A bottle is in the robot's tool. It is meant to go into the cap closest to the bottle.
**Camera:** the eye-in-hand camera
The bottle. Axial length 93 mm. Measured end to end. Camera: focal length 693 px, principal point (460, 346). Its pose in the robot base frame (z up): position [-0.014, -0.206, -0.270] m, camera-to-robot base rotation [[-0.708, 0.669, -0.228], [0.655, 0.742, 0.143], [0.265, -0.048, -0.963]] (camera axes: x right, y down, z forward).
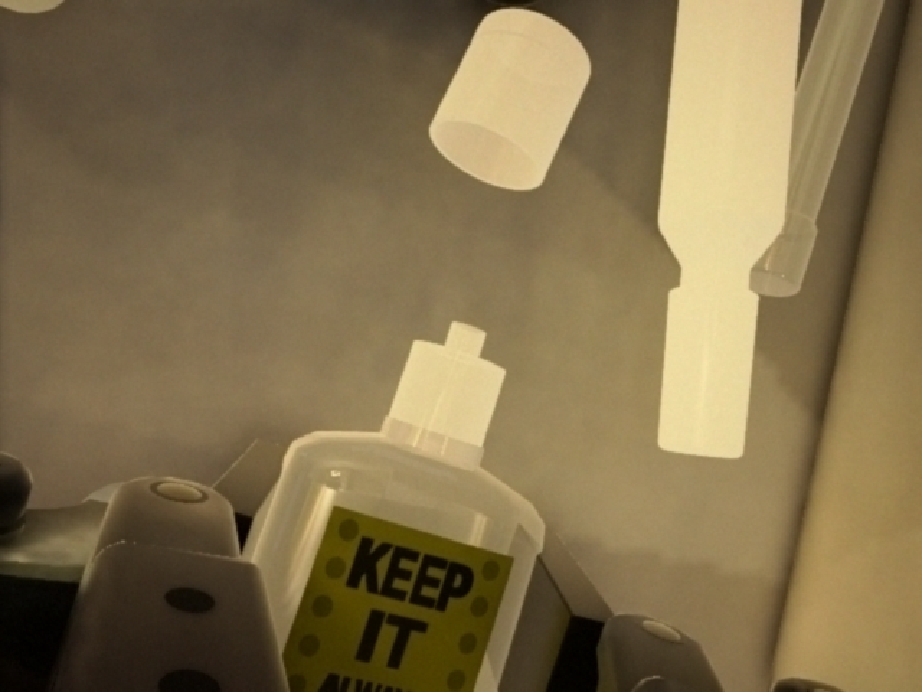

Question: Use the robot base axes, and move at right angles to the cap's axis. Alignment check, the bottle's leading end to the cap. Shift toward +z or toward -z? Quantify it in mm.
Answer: -z, 8 mm

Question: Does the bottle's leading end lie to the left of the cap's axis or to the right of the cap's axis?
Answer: Right

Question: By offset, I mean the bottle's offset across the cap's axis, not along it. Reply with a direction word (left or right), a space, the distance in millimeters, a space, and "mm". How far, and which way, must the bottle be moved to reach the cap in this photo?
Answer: left 10 mm

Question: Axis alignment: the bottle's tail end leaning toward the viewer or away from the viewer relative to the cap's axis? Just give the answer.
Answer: Away

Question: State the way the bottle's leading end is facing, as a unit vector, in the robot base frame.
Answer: [-0.88, -0.48, 0.01]

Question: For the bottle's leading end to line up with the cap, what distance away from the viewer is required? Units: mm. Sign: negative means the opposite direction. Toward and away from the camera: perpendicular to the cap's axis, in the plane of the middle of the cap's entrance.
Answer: 6

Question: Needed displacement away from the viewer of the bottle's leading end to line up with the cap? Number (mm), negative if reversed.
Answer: 6

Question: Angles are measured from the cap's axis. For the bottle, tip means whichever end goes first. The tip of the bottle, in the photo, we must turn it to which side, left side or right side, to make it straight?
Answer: right

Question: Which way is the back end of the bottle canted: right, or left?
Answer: It's canted right.

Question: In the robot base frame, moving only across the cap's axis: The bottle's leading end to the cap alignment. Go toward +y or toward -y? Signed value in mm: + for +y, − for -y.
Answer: -8
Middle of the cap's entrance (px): (485, 155)
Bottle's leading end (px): (469, 328)
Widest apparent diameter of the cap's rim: 114 px
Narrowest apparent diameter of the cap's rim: 47 px
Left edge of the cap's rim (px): (434, 131)
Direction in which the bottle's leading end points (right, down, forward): [0.31, -0.94, 0.12]
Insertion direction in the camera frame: [0.41, -0.90, 0.16]
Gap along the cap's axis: 31 mm
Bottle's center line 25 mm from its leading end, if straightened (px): (405, 468)
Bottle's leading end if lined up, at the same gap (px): (413, 309)
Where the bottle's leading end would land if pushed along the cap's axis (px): (542, 166)
